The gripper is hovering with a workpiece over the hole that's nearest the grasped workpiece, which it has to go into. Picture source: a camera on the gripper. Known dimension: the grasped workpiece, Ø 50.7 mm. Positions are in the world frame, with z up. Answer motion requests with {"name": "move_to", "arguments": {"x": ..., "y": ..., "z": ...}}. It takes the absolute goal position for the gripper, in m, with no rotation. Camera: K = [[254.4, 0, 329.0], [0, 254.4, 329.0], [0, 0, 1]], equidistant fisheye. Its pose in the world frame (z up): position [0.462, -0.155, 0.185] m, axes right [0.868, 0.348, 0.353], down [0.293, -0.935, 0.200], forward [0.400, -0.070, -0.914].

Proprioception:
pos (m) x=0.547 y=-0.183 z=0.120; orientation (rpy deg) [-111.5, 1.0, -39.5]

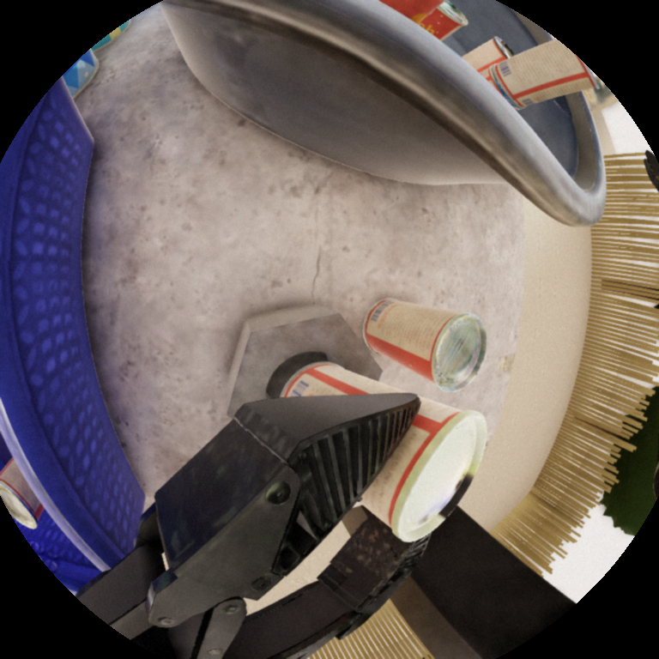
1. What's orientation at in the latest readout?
[-111.5, 1.0, -39.5]

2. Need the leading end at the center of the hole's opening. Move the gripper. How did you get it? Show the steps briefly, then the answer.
Now at x=0.547 y=-0.183 z=0.120
Move by x=-0.004 y=0.002 z=-0.008
x: 0.547 - 0.004 = 0.543
y: -0.183 + 0.002 = -0.181
z: 0.120 - 0.008 = 0.112
Answer: {"name": "move_to", "arguments": {"x": 0.543, "y": -0.181, "z": 0.112}}

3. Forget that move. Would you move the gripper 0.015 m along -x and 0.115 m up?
{"name": "move_to", "arguments": {"x": 0.532, "y": -0.183, "z": 0.235}}
